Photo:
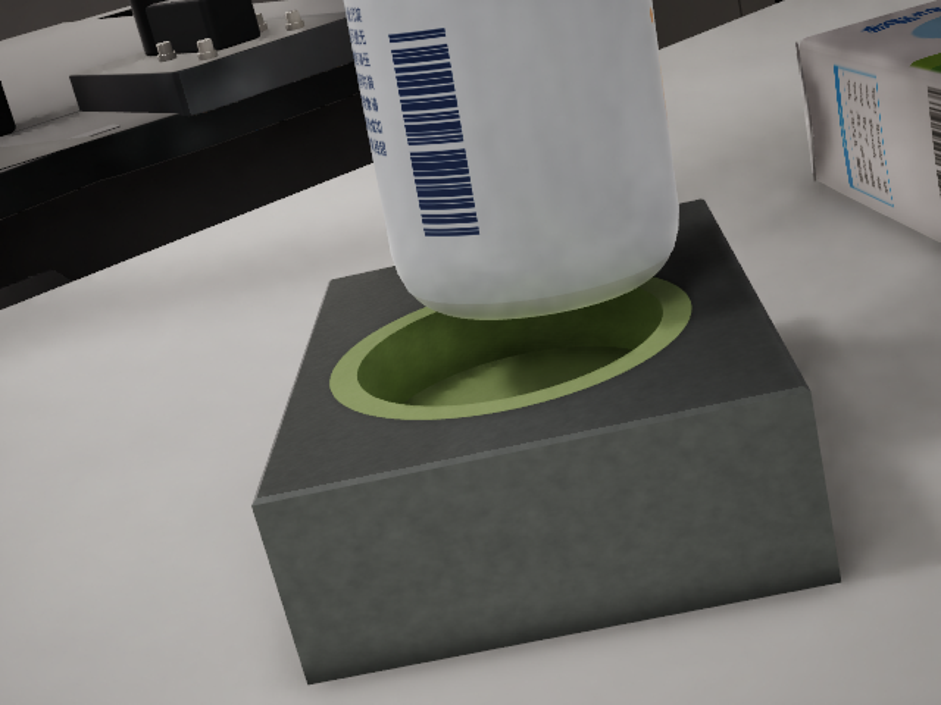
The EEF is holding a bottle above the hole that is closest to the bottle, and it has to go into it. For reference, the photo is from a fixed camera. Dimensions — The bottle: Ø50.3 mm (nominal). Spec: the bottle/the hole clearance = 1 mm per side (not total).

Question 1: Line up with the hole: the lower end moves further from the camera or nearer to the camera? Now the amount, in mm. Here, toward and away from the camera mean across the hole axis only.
Nearer, 13.4 mm
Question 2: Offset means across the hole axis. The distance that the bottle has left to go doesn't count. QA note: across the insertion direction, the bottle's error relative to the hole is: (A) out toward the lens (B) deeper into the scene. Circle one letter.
B
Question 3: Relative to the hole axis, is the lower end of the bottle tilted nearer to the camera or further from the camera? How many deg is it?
Nearer, 3°
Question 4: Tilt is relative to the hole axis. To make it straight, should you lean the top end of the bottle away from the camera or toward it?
toward
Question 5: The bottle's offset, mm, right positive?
7.8 mm
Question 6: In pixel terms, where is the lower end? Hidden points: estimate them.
x=542, y=285
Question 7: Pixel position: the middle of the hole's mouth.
x=508, y=338
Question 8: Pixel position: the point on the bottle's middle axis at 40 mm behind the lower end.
x=506, y=57
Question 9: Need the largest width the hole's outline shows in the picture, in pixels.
312 px
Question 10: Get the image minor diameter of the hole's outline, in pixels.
105 px
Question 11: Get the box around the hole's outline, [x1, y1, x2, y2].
[357, 281, 662, 406]
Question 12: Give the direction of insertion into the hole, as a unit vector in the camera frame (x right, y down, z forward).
[0.23, 0.91, 0.34]
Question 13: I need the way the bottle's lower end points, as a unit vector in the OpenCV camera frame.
[0.17, 0.94, 0.29]
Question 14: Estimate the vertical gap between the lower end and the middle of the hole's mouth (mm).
3.5 mm
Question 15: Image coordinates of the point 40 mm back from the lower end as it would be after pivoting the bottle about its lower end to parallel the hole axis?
x=492, y=62
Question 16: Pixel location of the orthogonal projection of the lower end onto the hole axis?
x=503, y=319
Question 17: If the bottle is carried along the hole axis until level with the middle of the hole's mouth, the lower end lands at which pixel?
x=546, y=303
